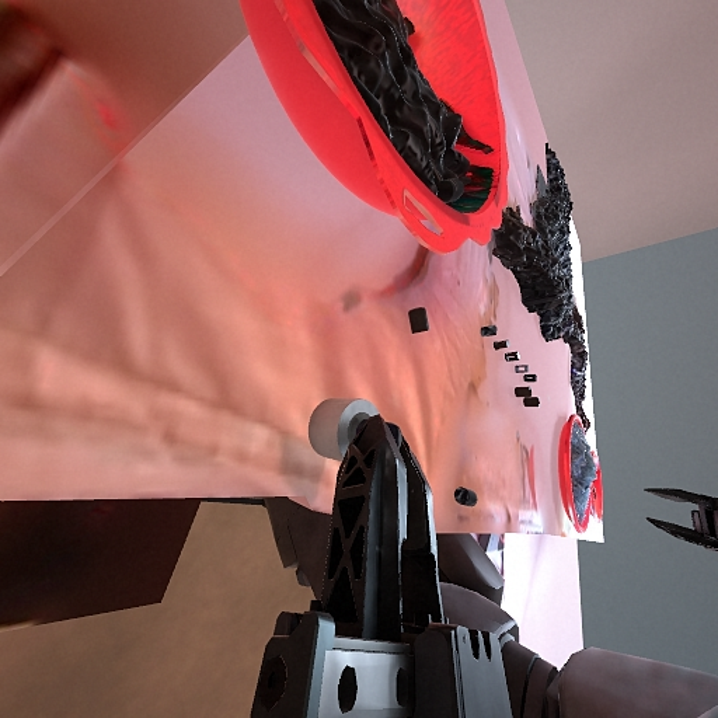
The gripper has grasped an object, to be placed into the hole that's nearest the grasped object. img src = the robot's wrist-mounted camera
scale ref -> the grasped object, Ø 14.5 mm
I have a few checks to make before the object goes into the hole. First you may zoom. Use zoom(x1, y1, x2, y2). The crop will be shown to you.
zoom(310, 370, 460, 520)
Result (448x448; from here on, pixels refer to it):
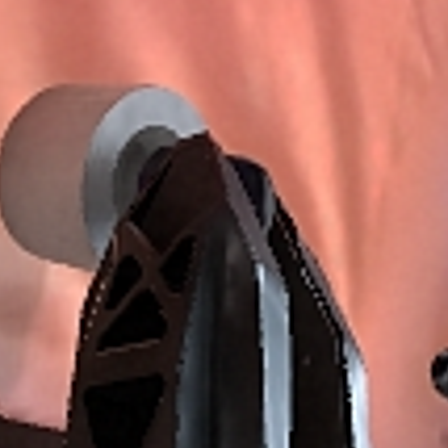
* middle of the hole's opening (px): [154, 182]
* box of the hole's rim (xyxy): [111, 125, 192, 241]
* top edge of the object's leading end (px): [173, 144]
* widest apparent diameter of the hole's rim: 116 px
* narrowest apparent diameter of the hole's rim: 79 px
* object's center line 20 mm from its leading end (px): [256, 207]
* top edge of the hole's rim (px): [161, 124]
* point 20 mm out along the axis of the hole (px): [239, 194]
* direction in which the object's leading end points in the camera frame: [-0.69, 0.03, 0.72]
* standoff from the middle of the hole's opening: 6 mm
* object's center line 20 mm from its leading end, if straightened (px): [257, 200]
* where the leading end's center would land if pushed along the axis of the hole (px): [145, 184]
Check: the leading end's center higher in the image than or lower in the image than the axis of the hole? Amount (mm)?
0 mm
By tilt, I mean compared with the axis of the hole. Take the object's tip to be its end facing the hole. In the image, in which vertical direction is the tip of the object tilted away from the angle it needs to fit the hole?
Up
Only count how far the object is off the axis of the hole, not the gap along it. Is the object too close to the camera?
Yes.
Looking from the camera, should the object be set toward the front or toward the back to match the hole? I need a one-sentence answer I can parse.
It should be set toward the back.
